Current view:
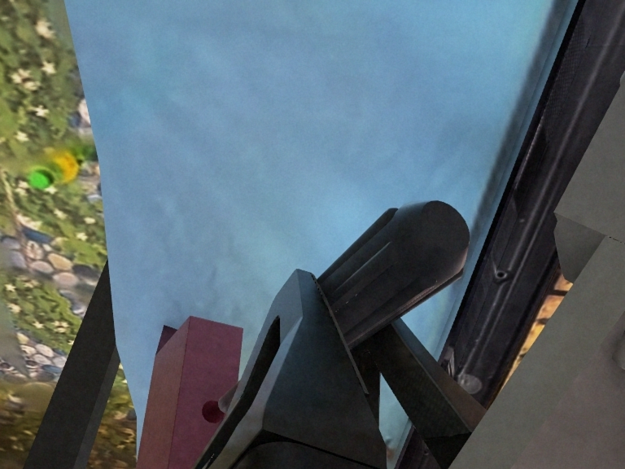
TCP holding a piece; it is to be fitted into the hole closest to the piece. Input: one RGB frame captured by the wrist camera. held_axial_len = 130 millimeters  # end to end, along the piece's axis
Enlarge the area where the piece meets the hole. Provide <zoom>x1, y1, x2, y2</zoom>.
<zoom>160, 369, 260, 469</zoom>
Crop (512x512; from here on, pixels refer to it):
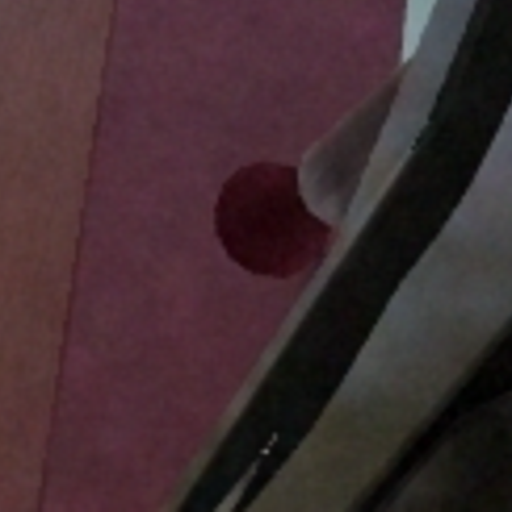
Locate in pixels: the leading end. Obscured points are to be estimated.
(335,187)
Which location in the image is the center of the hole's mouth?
(272,219)
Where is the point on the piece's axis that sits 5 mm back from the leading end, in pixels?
(361,165)
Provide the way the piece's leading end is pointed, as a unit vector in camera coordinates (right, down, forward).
[-0.45, 0.48, 0.75]
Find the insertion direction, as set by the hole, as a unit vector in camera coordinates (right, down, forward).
[-0.46, 0.46, 0.76]
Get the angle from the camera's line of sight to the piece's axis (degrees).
25.9 deg
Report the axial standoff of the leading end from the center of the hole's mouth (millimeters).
17.0 mm
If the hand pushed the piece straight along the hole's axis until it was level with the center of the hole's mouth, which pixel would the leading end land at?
(249,250)
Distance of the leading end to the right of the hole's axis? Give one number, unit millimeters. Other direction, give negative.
-1.5
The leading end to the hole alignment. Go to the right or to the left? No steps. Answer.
Right
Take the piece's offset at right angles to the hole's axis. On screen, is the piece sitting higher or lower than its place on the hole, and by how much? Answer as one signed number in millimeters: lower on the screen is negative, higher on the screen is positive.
-2.5 mm
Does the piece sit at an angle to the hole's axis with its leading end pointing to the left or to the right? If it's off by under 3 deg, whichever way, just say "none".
none
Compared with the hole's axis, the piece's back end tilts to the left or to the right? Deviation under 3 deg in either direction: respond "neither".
neither
